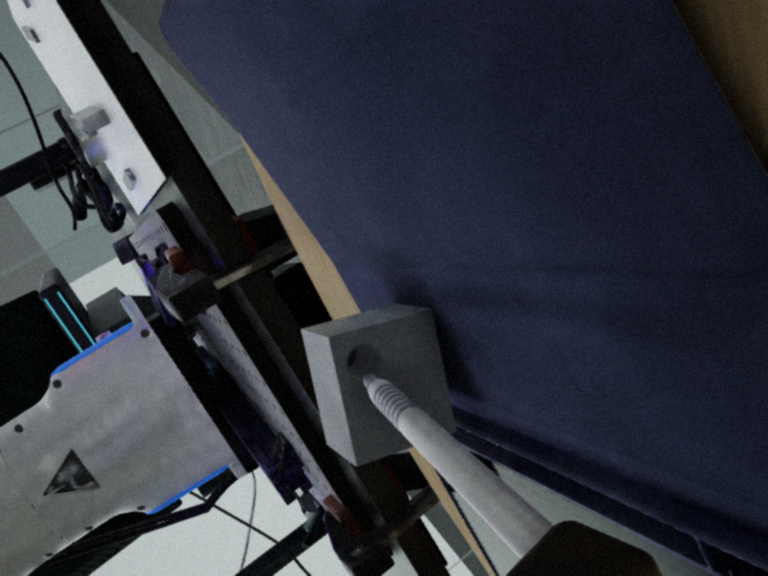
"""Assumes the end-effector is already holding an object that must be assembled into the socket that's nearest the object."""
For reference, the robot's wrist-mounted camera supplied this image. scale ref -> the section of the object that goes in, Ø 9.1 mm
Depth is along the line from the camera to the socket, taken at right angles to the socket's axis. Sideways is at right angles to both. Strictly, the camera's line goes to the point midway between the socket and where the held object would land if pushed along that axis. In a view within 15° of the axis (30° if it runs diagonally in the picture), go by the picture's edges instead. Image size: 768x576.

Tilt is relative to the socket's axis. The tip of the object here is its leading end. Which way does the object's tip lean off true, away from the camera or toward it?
Away
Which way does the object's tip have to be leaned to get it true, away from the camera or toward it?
Toward
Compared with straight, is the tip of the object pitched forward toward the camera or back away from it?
The tip is pitched back away from the camera.
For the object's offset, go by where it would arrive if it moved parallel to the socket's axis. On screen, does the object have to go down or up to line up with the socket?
Up
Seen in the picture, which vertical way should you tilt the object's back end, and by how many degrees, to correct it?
Up, 7°
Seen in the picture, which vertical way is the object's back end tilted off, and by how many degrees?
Down, 7°
